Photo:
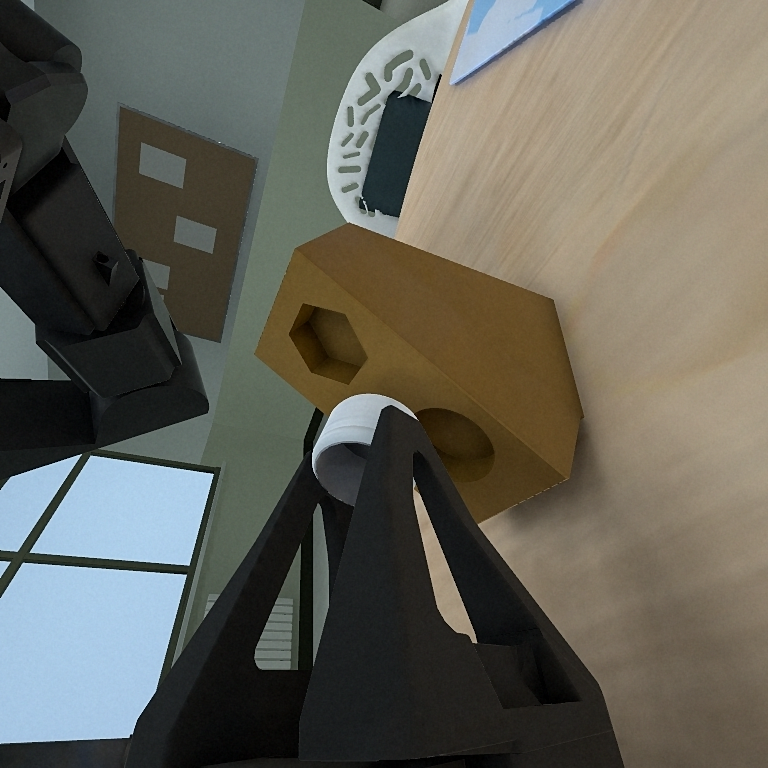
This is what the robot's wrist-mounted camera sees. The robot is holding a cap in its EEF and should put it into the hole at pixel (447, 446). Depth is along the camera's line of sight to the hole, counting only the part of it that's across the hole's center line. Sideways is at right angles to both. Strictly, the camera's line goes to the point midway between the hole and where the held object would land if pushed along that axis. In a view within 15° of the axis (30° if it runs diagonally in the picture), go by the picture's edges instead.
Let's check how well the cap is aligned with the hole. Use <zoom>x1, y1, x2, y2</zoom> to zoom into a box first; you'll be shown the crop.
<zoom>270, 240, 560, 530</zoom>
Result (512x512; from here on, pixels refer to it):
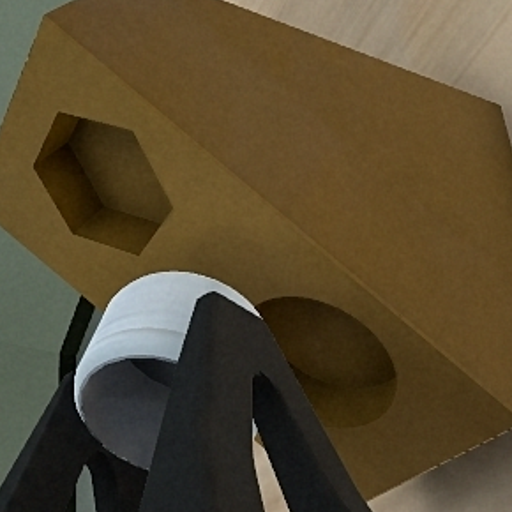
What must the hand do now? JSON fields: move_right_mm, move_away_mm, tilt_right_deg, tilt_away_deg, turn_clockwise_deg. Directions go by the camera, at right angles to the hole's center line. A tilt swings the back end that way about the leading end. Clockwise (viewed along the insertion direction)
{"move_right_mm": 23.9, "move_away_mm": 5.3, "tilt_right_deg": -14, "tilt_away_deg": 6, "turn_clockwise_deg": 0}
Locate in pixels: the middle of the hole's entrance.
(312, 365)
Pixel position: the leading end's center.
(188, 334)
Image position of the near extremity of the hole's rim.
(350, 315)
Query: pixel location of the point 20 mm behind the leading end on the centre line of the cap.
(162, 412)
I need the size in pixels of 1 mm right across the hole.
4.9
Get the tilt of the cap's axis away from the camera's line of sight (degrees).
43.6°
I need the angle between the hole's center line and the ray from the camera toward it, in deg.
46.6°
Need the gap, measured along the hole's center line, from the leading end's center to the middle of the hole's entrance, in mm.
16.0 mm
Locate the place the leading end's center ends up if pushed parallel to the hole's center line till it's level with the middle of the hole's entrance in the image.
(224, 287)
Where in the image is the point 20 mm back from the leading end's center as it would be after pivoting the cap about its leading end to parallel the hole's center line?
(134, 405)
